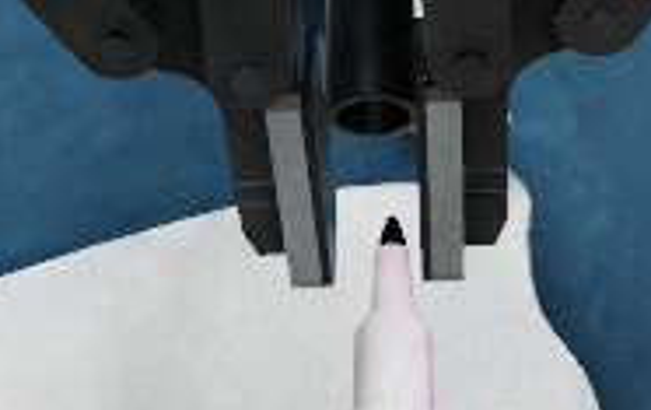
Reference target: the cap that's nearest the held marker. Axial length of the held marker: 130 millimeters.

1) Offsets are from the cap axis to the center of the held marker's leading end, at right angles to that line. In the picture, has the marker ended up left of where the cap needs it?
No

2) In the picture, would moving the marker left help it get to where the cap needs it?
Yes

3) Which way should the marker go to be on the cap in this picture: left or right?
left

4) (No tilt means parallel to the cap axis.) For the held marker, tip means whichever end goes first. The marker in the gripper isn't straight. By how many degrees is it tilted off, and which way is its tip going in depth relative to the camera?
5.8°, tip away from the camera

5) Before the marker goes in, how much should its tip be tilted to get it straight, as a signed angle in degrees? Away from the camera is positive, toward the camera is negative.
-5.8°

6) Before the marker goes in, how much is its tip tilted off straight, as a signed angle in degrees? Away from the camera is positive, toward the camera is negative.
+5.8°

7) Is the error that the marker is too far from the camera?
No

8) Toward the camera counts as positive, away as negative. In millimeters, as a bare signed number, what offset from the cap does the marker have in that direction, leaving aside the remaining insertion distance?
2.7

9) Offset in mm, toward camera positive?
2.7 mm
